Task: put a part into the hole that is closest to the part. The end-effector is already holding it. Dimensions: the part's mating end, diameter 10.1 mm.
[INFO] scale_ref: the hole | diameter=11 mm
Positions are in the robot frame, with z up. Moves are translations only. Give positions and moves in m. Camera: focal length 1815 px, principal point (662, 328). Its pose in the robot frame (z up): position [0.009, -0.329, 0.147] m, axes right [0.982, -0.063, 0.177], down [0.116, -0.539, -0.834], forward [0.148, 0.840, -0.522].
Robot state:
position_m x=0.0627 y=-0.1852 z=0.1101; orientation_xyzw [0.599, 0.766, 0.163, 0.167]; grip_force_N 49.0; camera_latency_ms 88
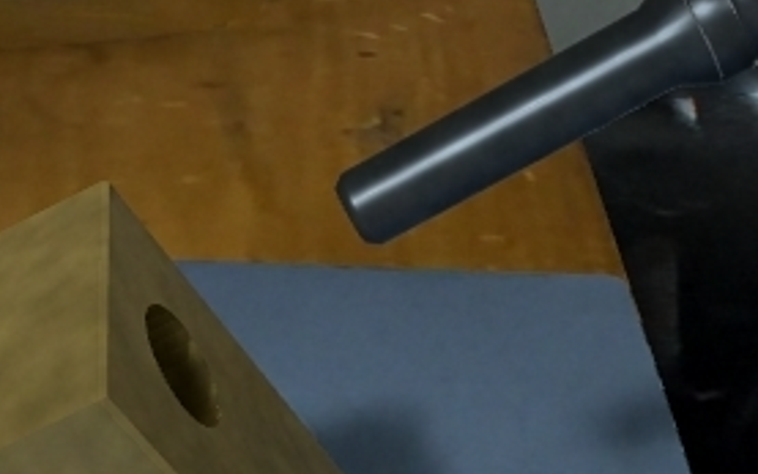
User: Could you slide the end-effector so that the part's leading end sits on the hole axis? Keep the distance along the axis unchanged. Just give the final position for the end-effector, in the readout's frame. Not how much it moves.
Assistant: x=0.0651 y=-0.1889 z=0.1073

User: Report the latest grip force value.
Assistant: 49.0 N
